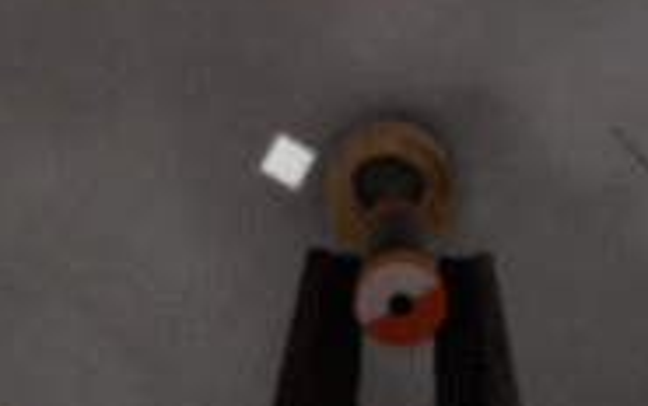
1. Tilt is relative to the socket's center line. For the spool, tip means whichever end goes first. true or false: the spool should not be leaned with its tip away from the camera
true
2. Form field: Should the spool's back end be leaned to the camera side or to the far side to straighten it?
The back end should be leaned 6° to the far side.
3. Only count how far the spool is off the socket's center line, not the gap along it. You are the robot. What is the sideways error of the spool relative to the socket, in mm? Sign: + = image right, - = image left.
+2.7 mm
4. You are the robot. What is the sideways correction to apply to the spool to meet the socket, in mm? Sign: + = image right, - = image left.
-2.7 mm
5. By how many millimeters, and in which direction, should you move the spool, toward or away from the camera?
2.0 mm toward the camera
